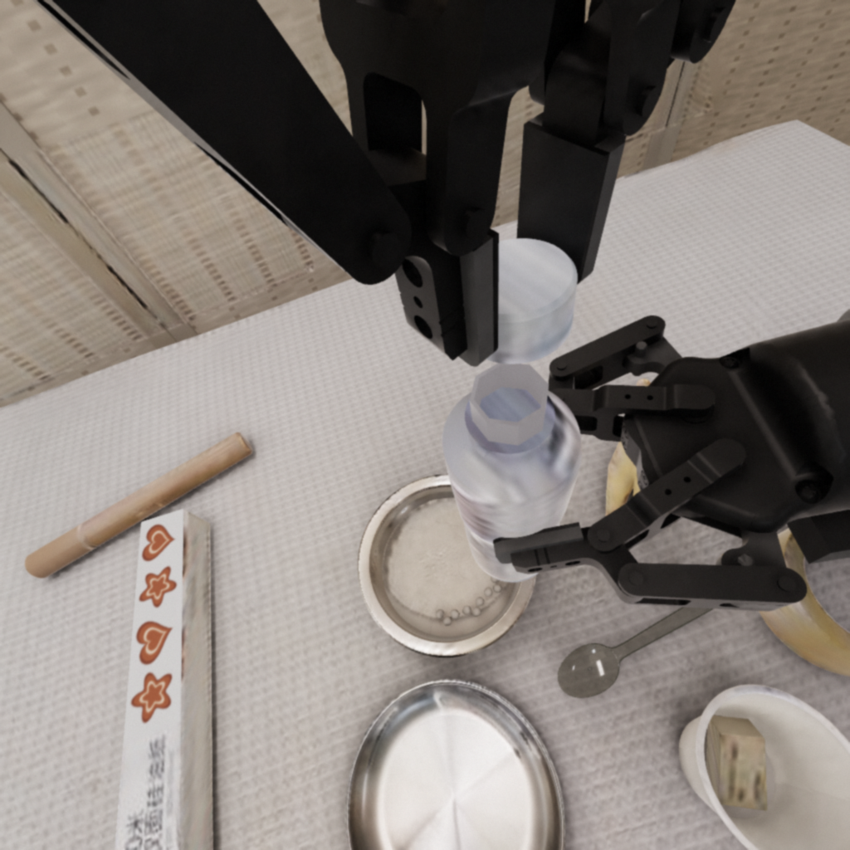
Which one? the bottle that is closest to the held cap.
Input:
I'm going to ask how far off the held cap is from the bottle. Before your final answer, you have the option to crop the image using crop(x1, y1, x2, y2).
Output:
crop(380, 180, 660, 460)
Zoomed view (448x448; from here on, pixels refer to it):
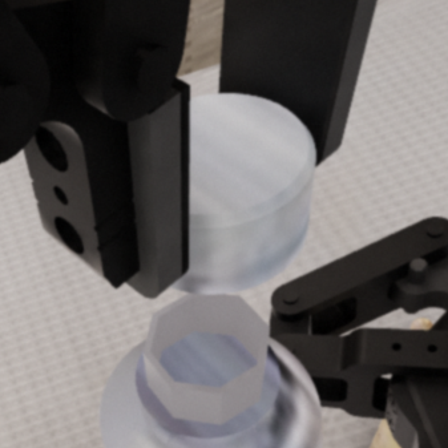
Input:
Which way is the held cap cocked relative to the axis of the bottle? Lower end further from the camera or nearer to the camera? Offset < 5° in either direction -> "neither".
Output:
neither
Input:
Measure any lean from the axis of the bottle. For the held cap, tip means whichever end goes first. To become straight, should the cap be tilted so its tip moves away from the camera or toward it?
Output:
It should be tilted so its tip moves away from the camera.
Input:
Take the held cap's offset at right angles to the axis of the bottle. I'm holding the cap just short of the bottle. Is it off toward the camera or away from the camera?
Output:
It's off away from the camera.
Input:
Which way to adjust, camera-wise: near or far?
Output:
Near.
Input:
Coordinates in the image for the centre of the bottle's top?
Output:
[206, 339]
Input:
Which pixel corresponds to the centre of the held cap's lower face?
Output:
[215, 227]
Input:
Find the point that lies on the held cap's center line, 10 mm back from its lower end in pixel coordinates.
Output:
[214, 182]
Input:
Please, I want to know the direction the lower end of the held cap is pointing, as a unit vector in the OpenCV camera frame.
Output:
[0.19, 0.55, 0.81]
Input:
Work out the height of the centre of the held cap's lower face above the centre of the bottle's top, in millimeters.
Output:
26
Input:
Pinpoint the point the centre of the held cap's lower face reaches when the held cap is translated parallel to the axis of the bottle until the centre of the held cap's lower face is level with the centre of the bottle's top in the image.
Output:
[214, 313]
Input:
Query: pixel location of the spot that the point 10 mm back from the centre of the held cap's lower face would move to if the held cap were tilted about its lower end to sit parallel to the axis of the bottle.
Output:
[216, 184]
